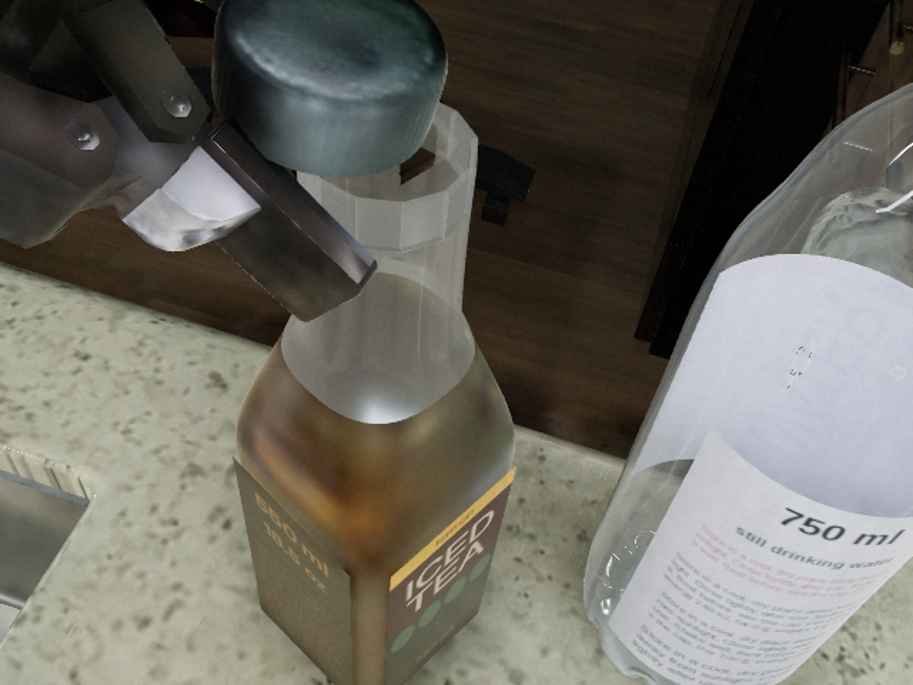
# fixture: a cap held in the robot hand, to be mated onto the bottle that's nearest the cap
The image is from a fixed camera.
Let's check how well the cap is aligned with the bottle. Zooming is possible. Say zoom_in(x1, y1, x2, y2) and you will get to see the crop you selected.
zoom_in(60, 0, 580, 520)
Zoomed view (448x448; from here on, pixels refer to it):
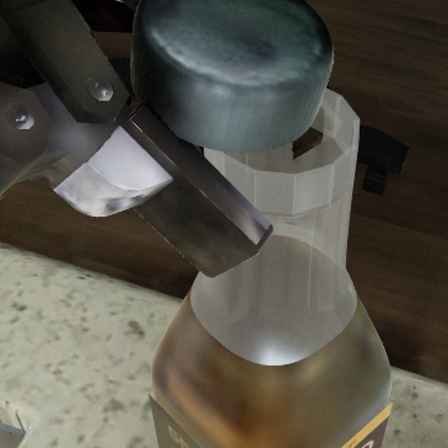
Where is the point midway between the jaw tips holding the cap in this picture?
[288, 196]
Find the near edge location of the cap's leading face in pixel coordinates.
[223, 153]
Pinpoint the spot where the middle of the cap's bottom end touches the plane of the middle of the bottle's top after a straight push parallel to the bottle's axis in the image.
[227, 112]
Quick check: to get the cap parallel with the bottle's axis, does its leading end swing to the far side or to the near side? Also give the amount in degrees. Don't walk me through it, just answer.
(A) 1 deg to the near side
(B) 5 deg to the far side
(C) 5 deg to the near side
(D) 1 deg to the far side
C
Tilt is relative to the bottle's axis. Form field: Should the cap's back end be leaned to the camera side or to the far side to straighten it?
The back end should be leaned 5° to the far side.
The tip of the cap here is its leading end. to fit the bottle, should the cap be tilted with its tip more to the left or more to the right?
right
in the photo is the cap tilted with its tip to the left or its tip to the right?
left
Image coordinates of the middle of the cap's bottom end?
[227, 85]
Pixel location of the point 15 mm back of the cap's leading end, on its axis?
[237, 29]
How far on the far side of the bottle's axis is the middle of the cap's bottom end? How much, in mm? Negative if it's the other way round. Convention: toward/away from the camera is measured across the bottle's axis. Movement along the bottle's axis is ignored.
3.8
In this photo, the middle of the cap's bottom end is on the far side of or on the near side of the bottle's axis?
Far side
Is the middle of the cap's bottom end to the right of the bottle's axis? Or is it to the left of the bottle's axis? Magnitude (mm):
Left, 12.3 mm
